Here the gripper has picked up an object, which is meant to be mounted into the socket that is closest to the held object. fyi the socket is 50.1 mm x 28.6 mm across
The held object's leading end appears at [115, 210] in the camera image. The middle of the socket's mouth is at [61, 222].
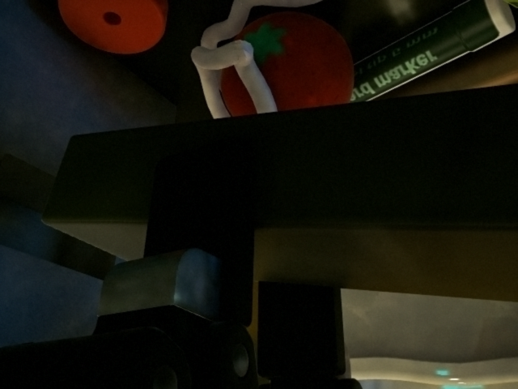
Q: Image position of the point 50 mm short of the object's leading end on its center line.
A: [260, 209]
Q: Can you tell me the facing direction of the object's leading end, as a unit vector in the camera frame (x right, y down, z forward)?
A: [-0.85, 0.02, 0.52]
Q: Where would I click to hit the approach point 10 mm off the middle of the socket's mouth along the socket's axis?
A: [81, 216]
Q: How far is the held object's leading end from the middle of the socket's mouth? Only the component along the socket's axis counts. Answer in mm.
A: 31.4 mm
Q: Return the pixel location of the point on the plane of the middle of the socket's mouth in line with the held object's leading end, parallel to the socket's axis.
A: [49, 229]
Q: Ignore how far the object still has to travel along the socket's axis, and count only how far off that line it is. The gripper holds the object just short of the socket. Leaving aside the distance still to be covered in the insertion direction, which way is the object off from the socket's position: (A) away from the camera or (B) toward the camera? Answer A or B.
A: B
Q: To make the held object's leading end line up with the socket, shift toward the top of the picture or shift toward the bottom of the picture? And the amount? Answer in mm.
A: up, 1.3 mm
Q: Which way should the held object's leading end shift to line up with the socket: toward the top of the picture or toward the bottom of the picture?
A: up
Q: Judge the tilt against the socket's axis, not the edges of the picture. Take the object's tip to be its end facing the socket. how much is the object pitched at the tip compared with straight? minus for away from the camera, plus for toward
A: -2.3°
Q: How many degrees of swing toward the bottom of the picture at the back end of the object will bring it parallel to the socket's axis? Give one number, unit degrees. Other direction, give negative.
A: -11.4
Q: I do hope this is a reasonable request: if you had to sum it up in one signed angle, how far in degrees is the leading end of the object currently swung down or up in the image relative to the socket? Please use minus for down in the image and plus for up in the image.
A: +11.4°
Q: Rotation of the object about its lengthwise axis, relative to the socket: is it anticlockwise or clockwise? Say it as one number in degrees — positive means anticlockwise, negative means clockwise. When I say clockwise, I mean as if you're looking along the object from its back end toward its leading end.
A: -0.2
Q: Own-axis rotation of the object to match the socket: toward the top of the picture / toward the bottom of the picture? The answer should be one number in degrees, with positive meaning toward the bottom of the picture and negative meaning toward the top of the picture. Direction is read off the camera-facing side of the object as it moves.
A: 0.2
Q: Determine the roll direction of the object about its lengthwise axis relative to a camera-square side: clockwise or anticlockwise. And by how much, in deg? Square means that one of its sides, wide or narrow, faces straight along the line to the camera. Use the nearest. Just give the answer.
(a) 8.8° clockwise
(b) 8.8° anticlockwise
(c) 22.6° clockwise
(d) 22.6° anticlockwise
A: c
